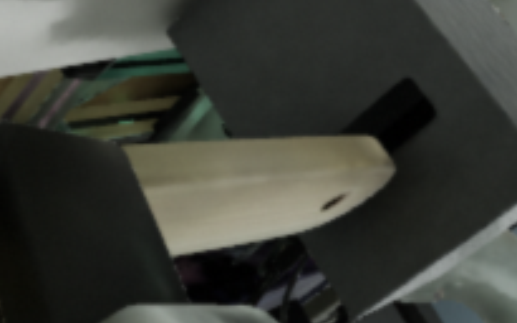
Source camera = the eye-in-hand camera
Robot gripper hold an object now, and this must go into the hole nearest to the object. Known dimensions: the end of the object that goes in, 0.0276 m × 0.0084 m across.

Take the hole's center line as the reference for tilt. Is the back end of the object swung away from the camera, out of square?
No
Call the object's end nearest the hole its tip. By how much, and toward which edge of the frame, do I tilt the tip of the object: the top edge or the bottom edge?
4° toward the top edge
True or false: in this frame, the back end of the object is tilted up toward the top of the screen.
True
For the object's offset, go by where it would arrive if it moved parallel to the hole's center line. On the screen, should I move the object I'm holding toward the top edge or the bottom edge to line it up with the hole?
top
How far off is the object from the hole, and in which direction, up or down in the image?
10.0 mm down
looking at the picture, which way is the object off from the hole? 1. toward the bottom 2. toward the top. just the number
1
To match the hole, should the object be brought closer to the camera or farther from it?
Closer
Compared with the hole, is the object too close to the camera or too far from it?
Too far
